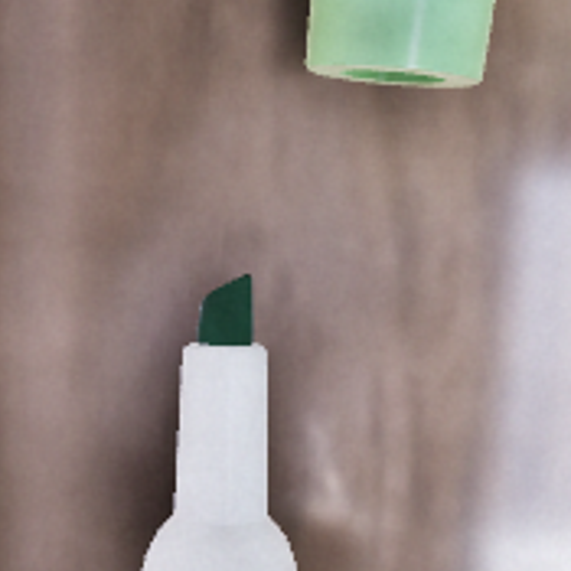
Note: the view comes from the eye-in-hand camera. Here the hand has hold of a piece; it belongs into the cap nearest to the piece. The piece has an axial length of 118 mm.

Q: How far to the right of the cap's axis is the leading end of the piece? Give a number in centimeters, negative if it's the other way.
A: -1.2

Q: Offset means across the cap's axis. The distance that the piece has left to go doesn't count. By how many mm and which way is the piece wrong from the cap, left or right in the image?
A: 12 mm left

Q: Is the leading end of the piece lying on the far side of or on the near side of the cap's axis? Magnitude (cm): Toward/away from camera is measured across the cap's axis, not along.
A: Hard to tell from this view: somewhere between 0.2 cm to the near side and 0.9 cm to the far side. I'd look again from closer, or from another side.

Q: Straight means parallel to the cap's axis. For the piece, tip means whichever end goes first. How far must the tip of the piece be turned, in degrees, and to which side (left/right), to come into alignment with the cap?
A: 4 degrees, right

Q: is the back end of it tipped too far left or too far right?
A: right
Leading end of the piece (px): (235, 273)
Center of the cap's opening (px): (392, 76)
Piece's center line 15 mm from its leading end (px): (231, 434)
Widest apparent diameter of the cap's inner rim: 108 px
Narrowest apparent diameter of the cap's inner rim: 10 px
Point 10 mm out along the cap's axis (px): (378, 194)
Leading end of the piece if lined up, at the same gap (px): (367, 285)
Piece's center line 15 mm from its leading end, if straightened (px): (220, 433)
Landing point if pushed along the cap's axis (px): (254, 64)
